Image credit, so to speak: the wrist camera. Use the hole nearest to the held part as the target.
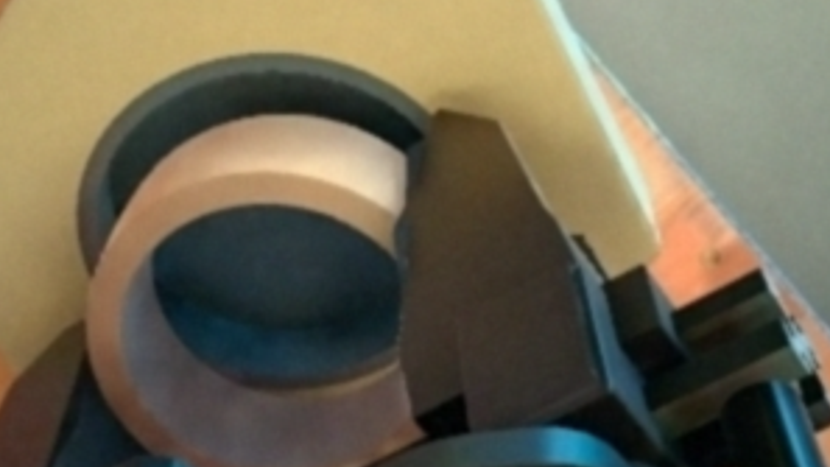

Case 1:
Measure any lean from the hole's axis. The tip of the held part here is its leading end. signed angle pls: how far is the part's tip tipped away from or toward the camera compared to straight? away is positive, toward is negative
+6°
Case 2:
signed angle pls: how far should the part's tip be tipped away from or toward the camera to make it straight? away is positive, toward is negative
-6°
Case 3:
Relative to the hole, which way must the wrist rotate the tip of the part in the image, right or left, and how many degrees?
Left, 5 degrees
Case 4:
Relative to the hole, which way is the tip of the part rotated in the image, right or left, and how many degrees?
Right, 5 degrees
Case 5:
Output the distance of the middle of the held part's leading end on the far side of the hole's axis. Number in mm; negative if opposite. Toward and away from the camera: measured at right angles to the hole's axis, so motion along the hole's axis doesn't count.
2
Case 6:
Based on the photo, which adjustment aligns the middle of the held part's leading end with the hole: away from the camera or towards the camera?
Towards
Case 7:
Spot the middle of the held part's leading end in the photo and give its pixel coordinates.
(294, 276)
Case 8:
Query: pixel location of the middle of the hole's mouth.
(280, 232)
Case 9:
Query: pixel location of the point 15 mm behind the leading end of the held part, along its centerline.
(275, 345)
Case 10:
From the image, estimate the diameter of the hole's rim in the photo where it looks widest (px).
366 px
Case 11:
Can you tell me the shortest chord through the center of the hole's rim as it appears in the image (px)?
303 px
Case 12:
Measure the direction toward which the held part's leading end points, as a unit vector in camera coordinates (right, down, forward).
[0.04, -0.41, 0.91]
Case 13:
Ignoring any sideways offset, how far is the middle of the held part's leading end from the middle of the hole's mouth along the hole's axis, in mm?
5 mm
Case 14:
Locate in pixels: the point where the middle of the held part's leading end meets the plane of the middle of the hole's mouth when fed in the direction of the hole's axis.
(297, 250)
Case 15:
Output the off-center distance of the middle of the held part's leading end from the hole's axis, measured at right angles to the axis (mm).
3 mm
